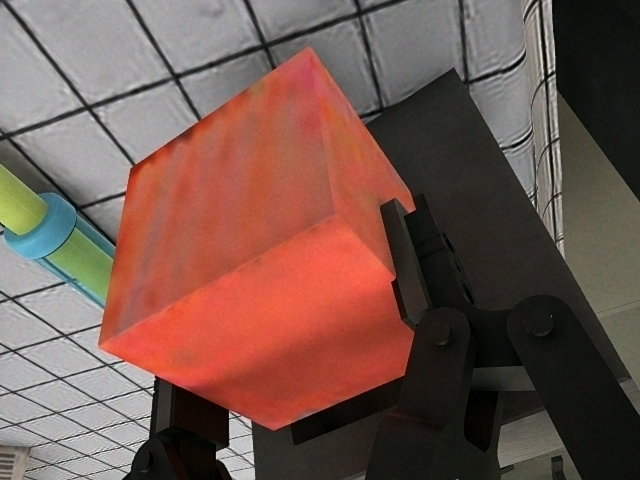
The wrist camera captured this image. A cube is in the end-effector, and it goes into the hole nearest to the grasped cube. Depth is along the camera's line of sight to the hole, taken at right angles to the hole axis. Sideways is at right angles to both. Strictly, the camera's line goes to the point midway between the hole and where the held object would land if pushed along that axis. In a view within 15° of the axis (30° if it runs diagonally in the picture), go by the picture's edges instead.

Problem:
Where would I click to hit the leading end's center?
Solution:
(343, 305)
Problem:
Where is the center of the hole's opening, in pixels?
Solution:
(358, 314)
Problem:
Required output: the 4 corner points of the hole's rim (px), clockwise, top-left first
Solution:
(269, 278), (422, 192), (490, 366), (288, 448)
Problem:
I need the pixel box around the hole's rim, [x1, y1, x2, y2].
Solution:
[269, 192, 490, 448]
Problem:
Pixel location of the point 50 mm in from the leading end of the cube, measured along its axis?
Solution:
(255, 227)
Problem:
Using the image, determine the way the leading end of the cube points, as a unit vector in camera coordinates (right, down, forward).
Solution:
[0.54, 0.53, 0.65]
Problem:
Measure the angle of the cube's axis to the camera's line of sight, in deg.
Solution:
43.0°
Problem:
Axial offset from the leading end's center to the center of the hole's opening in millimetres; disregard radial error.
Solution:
9.5 mm
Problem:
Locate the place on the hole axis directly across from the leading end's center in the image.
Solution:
(344, 304)
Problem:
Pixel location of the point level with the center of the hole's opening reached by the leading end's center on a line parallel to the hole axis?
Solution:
(357, 315)
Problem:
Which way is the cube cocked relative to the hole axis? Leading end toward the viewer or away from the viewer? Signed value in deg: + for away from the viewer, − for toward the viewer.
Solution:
-2.3
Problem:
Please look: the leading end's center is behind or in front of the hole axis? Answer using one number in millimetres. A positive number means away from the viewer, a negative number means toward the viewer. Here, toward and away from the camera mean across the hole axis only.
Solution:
0.1
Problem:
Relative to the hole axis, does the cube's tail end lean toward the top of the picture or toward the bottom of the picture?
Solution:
up
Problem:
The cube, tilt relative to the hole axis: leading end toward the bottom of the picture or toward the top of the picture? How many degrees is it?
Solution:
down, 4.6°
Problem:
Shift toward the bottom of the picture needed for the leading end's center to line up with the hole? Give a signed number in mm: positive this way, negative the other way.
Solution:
-0.5
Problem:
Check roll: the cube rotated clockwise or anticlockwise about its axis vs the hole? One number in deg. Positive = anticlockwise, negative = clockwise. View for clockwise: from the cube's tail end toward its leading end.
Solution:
0.8
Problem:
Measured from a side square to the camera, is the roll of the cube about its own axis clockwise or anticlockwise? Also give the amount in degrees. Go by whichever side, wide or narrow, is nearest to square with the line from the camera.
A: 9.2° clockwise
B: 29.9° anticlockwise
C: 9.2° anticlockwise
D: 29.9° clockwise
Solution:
D
